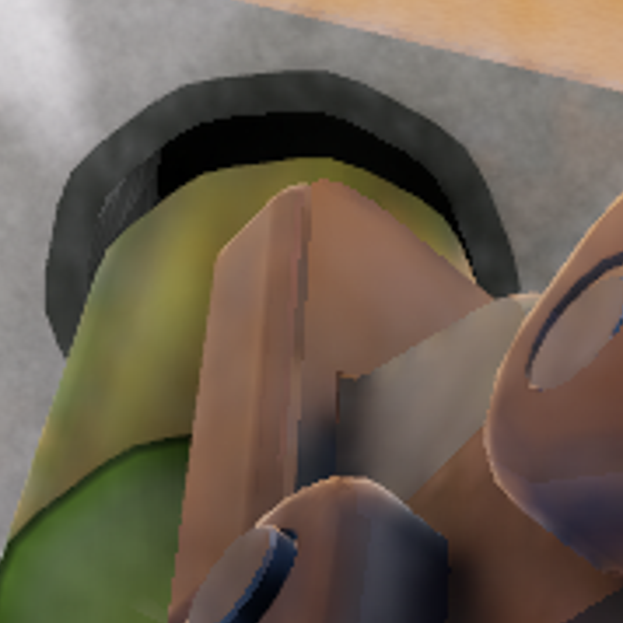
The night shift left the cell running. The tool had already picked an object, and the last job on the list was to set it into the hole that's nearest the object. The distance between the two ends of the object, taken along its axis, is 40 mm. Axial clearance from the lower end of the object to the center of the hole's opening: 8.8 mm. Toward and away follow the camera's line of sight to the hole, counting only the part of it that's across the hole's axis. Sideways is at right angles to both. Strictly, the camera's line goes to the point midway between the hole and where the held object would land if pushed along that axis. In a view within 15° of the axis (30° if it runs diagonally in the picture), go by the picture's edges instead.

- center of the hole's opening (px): (282, 298)
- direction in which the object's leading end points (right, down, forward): [0.03, -0.22, 0.98]
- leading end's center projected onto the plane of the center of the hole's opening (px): (309, 299)
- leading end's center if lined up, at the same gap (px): (260, 347)

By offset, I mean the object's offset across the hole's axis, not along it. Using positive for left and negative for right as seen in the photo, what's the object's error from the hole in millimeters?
-2 mm

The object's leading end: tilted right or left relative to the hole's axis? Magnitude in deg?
6° left

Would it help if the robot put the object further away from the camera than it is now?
Yes
